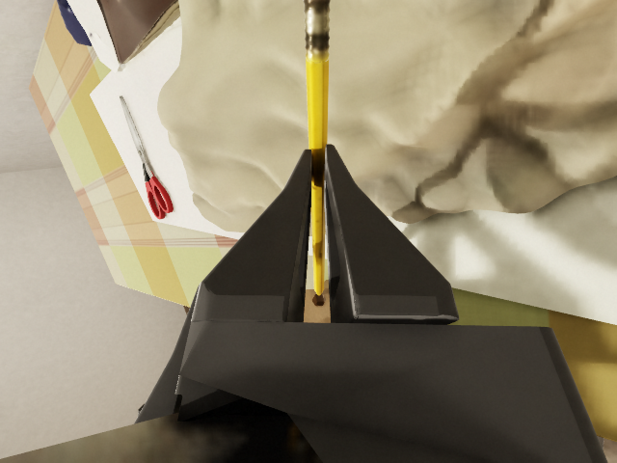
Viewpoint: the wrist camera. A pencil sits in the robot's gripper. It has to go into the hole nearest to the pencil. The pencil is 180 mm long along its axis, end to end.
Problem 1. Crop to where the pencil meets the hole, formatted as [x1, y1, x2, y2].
[260, 250, 360, 350]
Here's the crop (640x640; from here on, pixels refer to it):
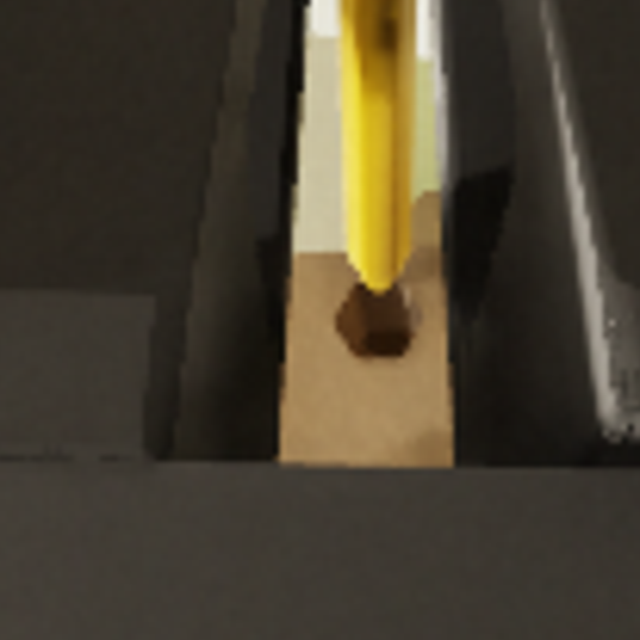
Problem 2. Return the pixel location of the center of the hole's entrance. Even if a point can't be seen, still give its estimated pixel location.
[378, 319]
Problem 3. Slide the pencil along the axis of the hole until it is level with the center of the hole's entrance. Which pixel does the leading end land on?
[380, 285]
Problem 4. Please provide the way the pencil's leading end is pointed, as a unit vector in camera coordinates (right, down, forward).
[0.04, 0.66, 0.75]
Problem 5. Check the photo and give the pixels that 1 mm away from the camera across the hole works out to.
7.4
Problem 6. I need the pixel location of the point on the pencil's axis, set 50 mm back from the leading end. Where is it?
[376, 46]
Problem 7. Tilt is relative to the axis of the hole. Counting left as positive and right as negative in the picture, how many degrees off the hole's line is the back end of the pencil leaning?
-6°
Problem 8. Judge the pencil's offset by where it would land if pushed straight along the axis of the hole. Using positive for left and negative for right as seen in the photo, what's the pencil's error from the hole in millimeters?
-1.2 mm
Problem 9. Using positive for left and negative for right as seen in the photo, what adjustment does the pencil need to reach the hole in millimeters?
+1.2 mm
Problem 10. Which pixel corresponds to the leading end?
[379, 281]
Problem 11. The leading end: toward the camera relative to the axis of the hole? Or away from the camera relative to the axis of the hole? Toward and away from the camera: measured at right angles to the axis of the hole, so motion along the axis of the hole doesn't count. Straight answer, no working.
away
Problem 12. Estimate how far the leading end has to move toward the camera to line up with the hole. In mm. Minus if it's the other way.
+4.5
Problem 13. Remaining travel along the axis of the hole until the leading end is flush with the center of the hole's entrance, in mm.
0.9 mm
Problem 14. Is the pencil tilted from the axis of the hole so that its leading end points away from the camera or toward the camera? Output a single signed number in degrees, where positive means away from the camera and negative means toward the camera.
+2
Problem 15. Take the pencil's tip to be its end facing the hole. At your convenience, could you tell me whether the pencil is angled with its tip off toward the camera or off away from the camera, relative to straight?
Away
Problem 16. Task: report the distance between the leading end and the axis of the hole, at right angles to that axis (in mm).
4.7 mm
